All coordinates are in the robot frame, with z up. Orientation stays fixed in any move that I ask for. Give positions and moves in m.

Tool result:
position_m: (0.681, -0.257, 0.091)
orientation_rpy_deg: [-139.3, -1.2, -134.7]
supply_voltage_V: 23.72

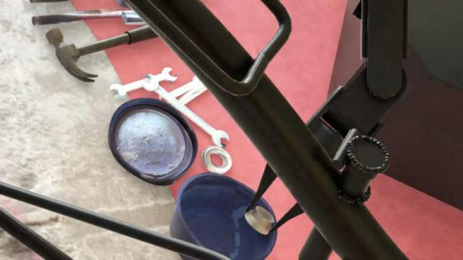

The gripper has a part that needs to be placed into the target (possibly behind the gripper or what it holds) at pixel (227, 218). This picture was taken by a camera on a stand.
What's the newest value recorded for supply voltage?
23.72 V
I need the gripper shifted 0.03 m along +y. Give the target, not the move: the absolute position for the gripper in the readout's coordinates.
(0.681, -0.227, 0.091)
